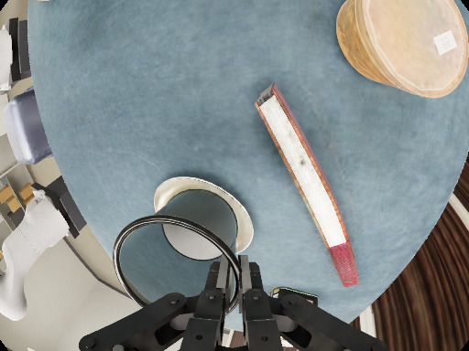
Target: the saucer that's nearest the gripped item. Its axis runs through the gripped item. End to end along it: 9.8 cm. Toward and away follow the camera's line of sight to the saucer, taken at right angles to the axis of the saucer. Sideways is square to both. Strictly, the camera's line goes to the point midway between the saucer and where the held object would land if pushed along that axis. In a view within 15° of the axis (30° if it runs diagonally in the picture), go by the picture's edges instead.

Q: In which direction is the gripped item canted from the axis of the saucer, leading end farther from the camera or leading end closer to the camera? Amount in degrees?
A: 27° farther
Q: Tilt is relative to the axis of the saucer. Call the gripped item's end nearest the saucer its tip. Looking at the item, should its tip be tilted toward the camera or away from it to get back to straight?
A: toward
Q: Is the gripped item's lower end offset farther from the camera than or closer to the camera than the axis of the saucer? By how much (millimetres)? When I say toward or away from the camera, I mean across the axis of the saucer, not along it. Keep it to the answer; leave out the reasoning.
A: 31.1 mm closer
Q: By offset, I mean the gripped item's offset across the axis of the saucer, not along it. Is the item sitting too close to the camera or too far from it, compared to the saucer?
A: Too close
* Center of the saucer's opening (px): [199, 223]
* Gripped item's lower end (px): [198, 226]
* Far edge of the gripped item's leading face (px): [183, 254]
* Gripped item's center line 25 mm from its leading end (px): [193, 236]
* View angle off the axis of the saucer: 52°
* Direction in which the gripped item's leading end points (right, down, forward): [0.04, -0.13, 0.99]
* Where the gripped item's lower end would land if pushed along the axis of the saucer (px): [208, 209]
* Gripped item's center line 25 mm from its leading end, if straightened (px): [189, 243]
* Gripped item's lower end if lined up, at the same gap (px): [190, 239]
